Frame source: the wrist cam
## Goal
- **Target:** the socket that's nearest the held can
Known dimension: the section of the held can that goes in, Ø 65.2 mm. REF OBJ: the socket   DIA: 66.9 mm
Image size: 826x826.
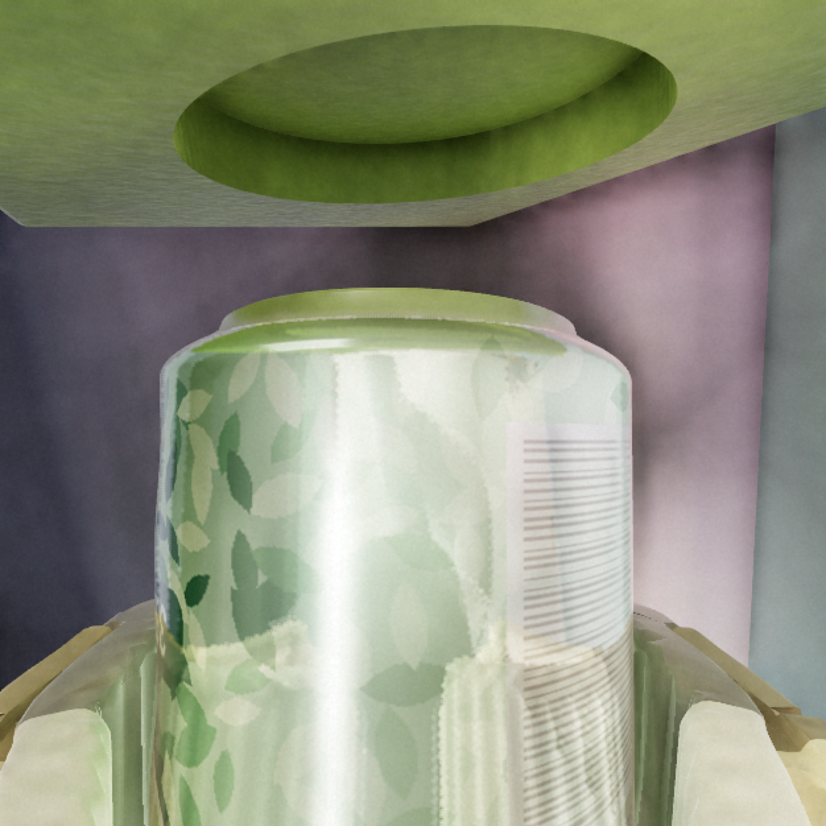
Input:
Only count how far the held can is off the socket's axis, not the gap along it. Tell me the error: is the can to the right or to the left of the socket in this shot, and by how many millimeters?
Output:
To the left, 5.6 millimeters
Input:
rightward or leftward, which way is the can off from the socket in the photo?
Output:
leftward
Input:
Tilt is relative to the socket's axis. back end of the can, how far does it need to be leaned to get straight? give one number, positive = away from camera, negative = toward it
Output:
+14°
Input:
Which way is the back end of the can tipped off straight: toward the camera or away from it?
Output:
The back end is tipped toward the camera.
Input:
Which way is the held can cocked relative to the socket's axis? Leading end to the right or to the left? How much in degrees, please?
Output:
Right, 5 degrees
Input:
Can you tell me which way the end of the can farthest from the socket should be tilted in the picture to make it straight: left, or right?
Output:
Right
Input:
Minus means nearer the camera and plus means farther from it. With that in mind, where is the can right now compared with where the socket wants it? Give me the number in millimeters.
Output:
-2.9 mm
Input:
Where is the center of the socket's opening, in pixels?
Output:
(422,153)
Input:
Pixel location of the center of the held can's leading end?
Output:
(400,335)
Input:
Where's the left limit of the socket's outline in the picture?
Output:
(197,172)
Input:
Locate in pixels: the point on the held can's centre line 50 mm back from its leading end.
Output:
(398,665)
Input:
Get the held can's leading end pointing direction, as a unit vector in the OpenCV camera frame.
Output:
[0.01, -1.00, 0.03]
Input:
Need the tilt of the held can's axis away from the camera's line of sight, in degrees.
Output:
78 degrees
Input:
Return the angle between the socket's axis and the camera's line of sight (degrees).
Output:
74 degrees
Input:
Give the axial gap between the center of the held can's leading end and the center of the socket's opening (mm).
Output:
26.0 mm
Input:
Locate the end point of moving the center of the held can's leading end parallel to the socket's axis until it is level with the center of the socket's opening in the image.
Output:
(384,150)
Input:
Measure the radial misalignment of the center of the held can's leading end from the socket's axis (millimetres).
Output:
6.3 mm
